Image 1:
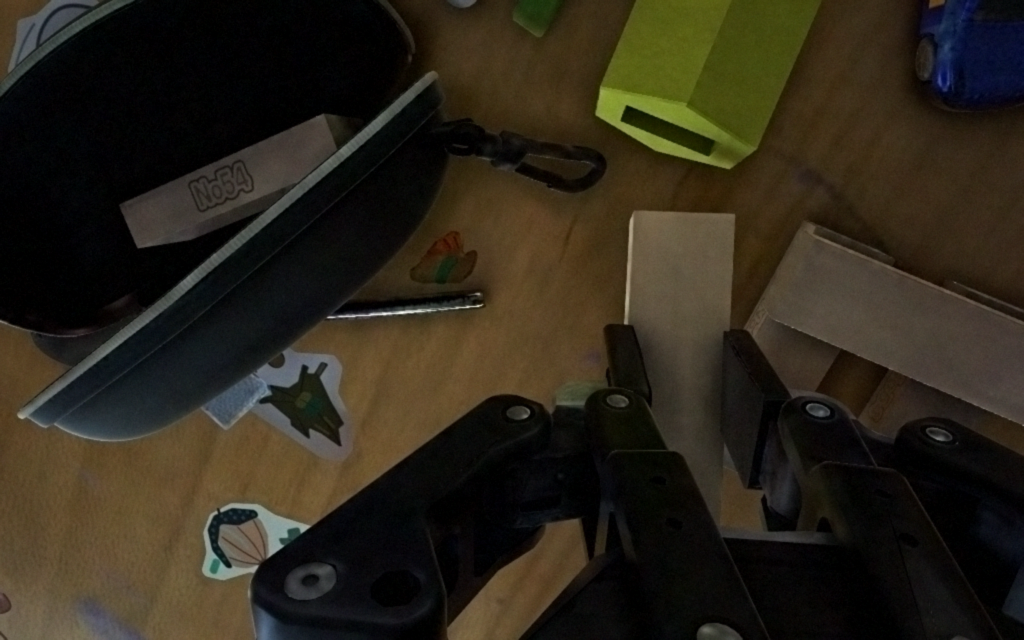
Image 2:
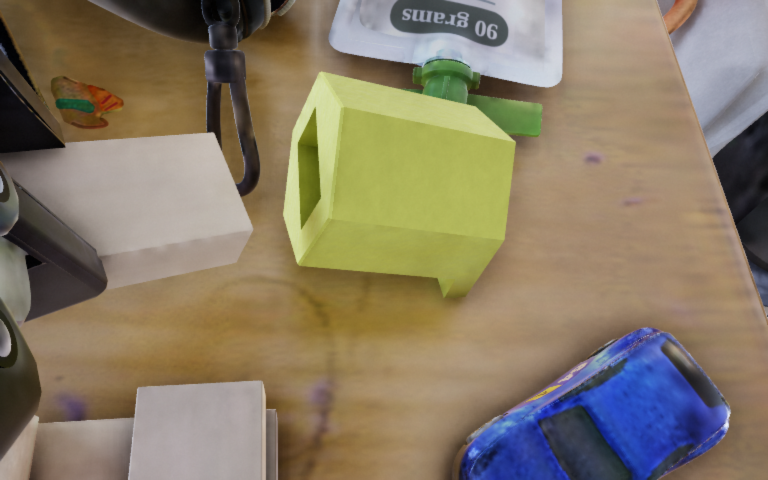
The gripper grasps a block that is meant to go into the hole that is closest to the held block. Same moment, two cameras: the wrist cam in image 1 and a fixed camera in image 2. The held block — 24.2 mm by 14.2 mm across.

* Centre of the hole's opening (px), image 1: (668, 131)
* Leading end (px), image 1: (680, 217)
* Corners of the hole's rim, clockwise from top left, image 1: (625, 104), (722, 143), (708, 156), (620, 121)
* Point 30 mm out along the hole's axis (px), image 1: (621, 242)
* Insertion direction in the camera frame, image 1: [0.39, -0.92, -0.06]
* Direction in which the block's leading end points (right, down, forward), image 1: [0.06, -1.00, 0.03]
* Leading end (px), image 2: (225, 198)
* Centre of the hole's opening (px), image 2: (308, 168)
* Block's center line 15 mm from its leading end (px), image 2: (152, 208)
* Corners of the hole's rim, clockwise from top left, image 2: (315, 105), (321, 197), (300, 230), (297, 143)
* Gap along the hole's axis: 0.0186 m
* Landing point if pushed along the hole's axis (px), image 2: (310, 209)
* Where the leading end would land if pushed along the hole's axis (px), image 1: (709, 148)
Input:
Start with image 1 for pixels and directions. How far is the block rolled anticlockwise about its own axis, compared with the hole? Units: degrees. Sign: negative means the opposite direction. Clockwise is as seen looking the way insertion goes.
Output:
3
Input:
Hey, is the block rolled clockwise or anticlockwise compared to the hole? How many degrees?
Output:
3° anticlockwise
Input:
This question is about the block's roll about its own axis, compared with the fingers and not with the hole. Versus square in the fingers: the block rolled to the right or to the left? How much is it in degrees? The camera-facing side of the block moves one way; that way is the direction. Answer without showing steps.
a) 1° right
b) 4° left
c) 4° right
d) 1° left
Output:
b
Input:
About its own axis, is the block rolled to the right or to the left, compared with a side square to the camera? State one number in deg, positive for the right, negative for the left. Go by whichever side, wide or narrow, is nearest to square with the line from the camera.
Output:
8
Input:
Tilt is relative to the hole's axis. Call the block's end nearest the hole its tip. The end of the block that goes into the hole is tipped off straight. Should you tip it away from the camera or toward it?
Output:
toward
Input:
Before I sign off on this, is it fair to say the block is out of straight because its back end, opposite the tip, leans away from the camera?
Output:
No
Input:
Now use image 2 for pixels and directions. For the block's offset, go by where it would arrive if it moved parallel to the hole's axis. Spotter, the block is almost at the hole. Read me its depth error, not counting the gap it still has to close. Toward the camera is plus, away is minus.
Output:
+6.2 mm
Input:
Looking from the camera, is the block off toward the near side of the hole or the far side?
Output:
Near side
